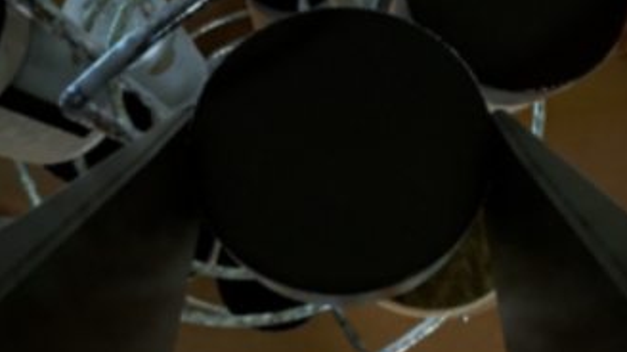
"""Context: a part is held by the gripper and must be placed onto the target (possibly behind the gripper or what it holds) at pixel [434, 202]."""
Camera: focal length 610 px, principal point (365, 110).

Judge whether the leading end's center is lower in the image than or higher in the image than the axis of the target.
Higher

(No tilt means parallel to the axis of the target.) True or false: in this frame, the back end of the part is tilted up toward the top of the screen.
True

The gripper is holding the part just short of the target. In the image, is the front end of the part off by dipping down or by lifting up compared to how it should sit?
down
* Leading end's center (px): (343, 163)
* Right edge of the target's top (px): (535, 202)
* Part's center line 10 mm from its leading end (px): (341, 141)
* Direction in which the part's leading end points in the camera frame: [0.00, 0.41, 0.91]
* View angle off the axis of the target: 11.5 degrees
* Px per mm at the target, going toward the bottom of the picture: 5.3
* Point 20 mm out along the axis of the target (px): (459, 196)

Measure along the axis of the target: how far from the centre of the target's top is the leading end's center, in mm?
Can't tell exactly when looking along the axis: roughly 13 to 26 mm. A side view would settle it.
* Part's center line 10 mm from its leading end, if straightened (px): (346, 156)
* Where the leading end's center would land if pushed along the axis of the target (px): (338, 172)
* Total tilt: 14.1 degrees
